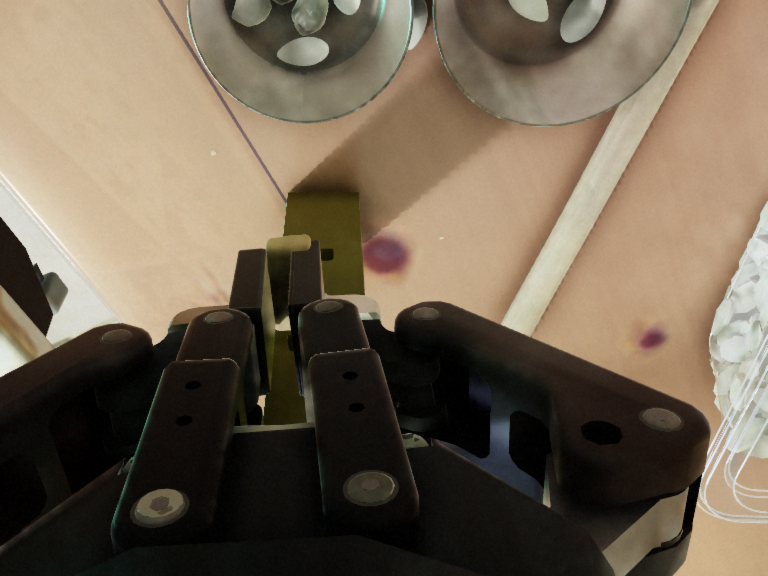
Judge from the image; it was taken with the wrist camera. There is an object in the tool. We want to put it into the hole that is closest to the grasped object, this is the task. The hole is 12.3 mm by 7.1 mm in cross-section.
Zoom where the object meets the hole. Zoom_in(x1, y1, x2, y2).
zoom_in(230, 210, 430, 410)
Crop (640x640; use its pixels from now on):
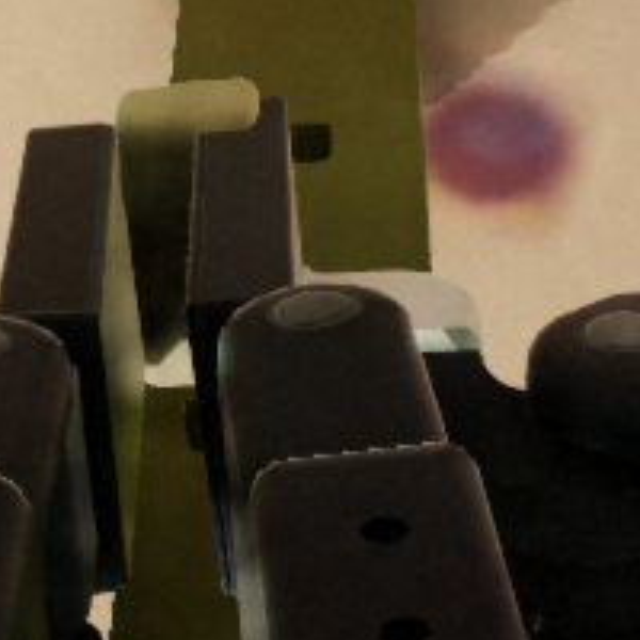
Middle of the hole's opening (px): (257, 426)
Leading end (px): (203, 377)
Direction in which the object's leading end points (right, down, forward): [-0.01, 0.81, 0.59]
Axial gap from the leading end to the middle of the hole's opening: 5.3 mm
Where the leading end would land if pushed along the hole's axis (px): (206, 428)
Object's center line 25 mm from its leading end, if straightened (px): (188, 113)
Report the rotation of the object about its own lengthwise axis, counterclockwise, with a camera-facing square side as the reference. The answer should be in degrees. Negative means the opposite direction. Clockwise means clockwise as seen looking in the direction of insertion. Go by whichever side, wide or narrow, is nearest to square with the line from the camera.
-10
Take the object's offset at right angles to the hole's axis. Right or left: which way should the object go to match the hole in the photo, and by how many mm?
Right, 4.1 mm
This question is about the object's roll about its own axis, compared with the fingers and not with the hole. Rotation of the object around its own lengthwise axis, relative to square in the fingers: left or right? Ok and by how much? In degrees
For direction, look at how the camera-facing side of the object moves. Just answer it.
Left, 8°
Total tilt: 1°
